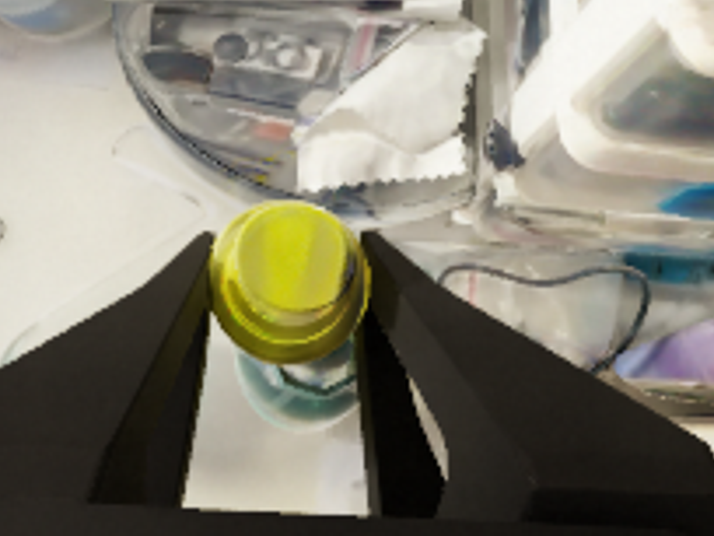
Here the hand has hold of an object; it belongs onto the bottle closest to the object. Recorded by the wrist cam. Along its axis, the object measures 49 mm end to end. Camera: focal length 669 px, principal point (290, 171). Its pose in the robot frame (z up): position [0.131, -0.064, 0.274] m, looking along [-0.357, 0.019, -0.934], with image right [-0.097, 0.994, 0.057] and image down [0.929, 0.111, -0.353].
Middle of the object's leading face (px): (283, 292)
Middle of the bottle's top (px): (320, 338)
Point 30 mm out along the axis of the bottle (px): (337, 318)
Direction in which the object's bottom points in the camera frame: [-0.04, 0.27, 0.96]
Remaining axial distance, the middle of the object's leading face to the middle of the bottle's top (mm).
Can't tell exactly from nearly end-on: probably 0 to 14 mm. A side view would settle it.
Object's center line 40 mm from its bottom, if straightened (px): (296, 243)
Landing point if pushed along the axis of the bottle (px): (281, 300)
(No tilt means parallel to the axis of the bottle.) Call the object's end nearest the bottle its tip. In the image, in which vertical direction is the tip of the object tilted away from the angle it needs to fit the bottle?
Up
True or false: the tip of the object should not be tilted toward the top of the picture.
True
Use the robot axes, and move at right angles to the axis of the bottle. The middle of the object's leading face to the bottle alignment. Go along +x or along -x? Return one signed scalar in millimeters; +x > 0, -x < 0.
7.3
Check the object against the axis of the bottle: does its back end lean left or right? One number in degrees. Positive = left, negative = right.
1
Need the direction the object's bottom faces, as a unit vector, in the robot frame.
[-0.09, 0.00, -1.00]
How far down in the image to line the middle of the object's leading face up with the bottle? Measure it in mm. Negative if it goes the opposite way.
8.1
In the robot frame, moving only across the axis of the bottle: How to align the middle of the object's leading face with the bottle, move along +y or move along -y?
+y
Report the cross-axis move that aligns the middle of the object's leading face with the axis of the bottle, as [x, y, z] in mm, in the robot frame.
[7.3, 9.1, 0.0]
